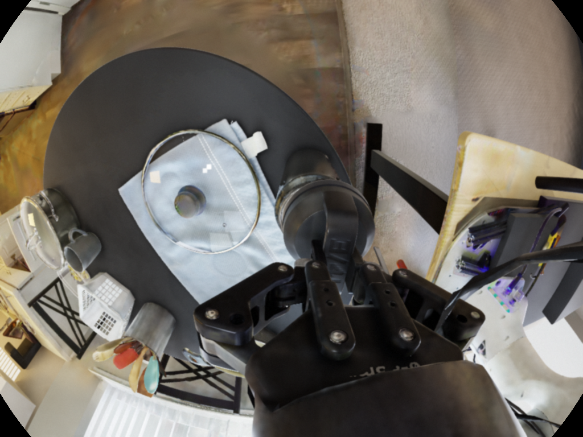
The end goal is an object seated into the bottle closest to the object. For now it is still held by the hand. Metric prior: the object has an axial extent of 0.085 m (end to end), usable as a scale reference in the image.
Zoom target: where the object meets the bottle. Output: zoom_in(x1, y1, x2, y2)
zoom_in(260, 120, 430, 290)
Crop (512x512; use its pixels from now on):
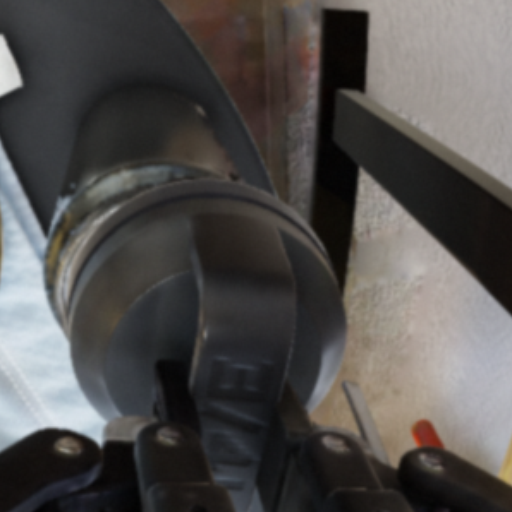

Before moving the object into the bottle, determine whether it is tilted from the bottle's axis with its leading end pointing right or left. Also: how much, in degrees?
1 deg right

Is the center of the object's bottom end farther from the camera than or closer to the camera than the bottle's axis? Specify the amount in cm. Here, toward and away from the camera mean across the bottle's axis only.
1.0 cm closer

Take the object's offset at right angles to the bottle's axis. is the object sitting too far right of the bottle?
yes

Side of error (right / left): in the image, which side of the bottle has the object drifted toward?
Right
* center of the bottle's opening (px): (164, 299)
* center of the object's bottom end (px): (196, 275)
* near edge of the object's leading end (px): (181, 176)
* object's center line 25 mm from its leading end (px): (203, 312)
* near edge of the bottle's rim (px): (147, 202)
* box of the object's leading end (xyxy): [91, 176, 299, 363]
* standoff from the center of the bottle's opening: 0.7 cm
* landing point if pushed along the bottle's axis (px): (194, 266)
